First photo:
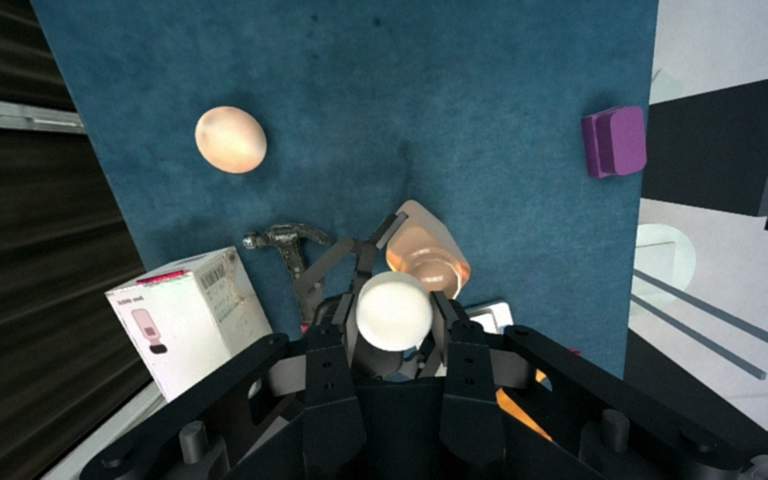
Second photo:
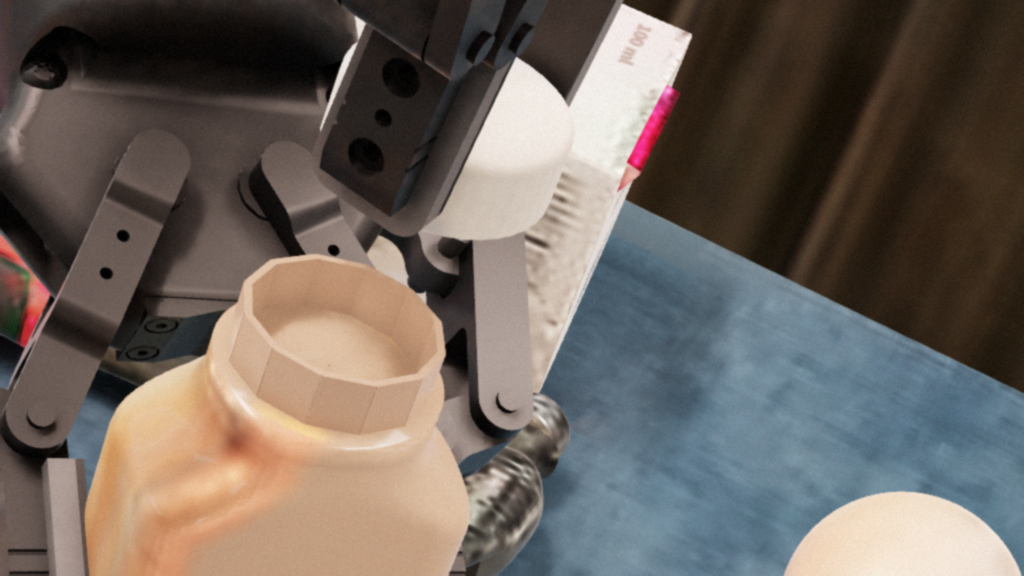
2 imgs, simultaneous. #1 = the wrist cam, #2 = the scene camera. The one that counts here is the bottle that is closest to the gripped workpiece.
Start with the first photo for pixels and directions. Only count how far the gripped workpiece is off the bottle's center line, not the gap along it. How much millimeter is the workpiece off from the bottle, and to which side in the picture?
24 mm to the left

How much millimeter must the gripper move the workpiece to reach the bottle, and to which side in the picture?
24 mm to the right

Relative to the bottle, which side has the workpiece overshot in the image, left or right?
Left

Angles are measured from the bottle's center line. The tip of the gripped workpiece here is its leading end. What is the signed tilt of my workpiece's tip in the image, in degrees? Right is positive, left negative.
-3°

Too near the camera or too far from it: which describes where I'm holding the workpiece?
Too far from it.

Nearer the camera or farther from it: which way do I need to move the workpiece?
Nearer the camera.

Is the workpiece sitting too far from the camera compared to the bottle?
Yes
